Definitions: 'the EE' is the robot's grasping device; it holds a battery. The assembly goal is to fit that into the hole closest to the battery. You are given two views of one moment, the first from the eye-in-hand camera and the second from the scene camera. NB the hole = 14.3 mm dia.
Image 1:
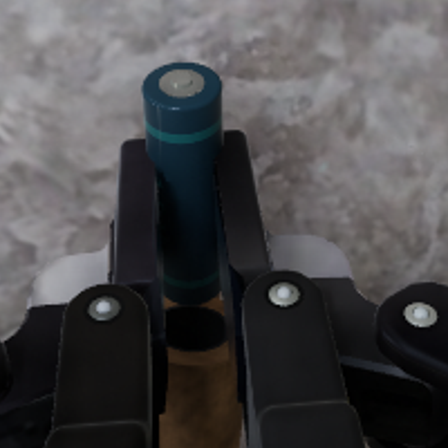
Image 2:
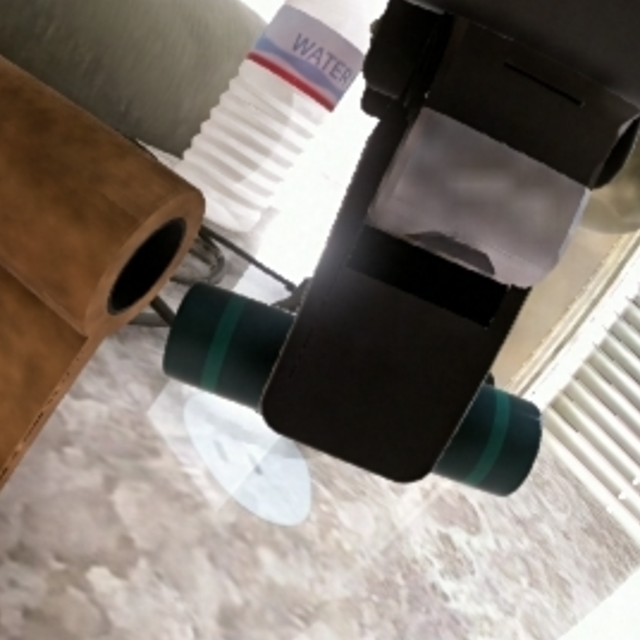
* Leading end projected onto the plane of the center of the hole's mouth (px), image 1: [188, 315]
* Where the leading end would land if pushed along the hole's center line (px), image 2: [133, 291]
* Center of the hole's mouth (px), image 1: [191, 327]
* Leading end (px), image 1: [191, 281]
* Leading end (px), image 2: [178, 327]
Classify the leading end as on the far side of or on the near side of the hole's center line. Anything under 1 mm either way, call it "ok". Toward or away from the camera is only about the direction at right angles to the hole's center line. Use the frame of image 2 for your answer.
Far side
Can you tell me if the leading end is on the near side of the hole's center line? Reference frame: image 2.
No
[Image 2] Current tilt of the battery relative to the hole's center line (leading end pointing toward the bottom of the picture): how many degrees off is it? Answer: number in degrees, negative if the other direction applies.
+18
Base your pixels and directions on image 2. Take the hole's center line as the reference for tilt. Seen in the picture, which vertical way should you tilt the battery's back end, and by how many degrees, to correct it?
Down, 18°
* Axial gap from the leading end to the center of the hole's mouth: 7.9 mm
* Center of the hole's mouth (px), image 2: [147, 267]
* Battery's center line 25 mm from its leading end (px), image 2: [357, 391]
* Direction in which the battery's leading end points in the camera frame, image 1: [-0.02, 0.81, 0.58]
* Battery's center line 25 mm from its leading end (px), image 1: [187, 189]
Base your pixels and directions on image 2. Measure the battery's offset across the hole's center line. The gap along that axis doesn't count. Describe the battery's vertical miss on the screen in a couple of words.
Too far down
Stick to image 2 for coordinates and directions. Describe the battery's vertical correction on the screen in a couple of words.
Move it up
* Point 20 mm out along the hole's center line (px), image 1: [199, 237]
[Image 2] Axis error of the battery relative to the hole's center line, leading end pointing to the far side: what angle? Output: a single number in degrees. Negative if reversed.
0
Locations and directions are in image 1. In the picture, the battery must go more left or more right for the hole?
More right
